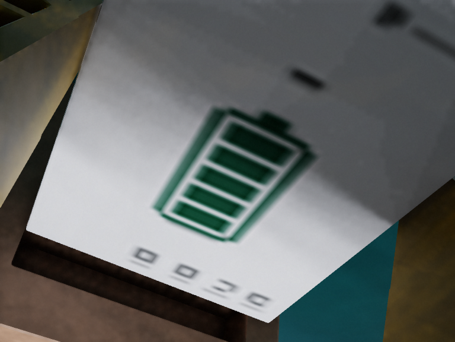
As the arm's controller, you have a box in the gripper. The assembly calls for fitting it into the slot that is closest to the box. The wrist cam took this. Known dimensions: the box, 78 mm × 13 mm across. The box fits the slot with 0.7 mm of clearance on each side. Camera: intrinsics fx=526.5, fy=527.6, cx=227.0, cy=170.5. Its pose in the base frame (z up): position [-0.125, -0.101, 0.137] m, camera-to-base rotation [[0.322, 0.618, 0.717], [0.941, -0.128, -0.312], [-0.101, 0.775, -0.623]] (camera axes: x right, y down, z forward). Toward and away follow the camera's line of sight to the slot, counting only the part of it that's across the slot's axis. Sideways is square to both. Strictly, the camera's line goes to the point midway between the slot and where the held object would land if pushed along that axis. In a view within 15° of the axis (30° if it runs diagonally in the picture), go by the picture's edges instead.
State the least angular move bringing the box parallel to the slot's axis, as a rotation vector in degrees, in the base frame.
[3, 2, -8]
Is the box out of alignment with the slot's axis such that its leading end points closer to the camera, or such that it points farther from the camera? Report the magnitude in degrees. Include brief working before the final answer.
Leading end at (158, 261)
50 mm back along its center line: (231, 164)
If it were straight, that would be at (255, 186)
The difference has a component of 4.3 px closer to the camera
At about 2.82 px/mm, that's 4.3 / 2.82 = 1.5 mm
Its tail end leans asin(1.5 / 50) = 2° that way, so its leading end points farther from the camera
Answer: 2° farther
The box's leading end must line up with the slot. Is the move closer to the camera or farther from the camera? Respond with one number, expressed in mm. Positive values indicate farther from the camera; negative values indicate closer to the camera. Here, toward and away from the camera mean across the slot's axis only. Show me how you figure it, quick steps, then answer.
Leading end at (158, 261), slot at (143, 288)
Gap along the axis ≈ 10.5 mm
Pushed straight in, it lands at (143, 273)
Its miss has a component of 8.1 px farther from the camera
Scale that way ≈ 2.76 px/mm
Offset = 8.1 / 2.76 = 2.9 mm
Answer: -2.9
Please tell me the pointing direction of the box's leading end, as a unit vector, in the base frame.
[0.71, -0.70, 0.07]
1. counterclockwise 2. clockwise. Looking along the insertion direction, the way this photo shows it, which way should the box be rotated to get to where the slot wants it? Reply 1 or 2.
1
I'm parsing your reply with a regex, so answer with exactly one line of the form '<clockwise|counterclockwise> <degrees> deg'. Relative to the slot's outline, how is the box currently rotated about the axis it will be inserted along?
clockwise 5 deg
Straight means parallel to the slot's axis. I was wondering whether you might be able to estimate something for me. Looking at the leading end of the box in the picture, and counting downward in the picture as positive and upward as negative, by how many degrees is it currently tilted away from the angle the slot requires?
+9°
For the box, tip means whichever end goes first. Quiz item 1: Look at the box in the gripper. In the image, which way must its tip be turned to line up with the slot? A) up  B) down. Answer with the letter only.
A
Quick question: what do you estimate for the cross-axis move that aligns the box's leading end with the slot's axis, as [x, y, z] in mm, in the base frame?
[1.0, 0.7, 4.6]
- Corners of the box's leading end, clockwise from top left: (42, 196), (272, 288), (268, 324), (24, 230)
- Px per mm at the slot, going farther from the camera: 2.8
